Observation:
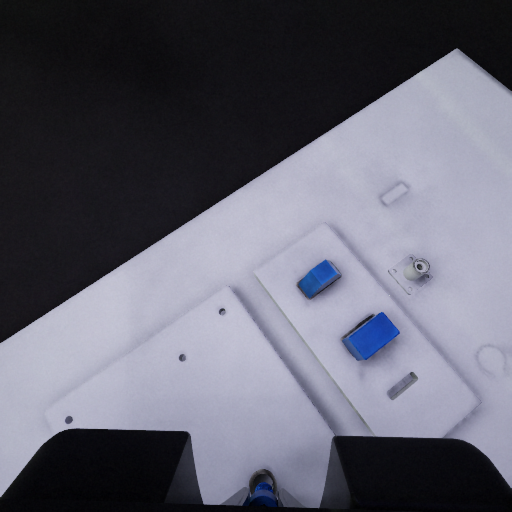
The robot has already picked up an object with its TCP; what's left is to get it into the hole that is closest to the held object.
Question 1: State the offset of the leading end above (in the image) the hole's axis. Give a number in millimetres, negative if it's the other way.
-1.7
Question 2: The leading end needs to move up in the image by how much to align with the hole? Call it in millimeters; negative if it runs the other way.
1.7
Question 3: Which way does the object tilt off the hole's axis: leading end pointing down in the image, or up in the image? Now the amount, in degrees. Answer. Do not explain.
down, 0.8 degrees
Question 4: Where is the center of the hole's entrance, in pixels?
[262, 485]
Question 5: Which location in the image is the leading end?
[263, 492]
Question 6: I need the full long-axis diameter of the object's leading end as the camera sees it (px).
22 px
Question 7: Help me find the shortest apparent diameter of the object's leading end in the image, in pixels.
18 px
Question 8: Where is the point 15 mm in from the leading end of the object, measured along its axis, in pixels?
[263, 503]
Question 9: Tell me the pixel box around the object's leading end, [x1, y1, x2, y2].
[254, 481, 273, 503]
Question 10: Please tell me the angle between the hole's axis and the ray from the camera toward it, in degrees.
14.6 degrees
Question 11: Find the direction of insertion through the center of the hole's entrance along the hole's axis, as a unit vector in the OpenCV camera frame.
[0.05, 0.32, 0.95]
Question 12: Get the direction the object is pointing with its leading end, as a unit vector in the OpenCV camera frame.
[0.04, 0.33, 0.94]
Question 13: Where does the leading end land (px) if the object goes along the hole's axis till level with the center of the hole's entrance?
[264, 490]
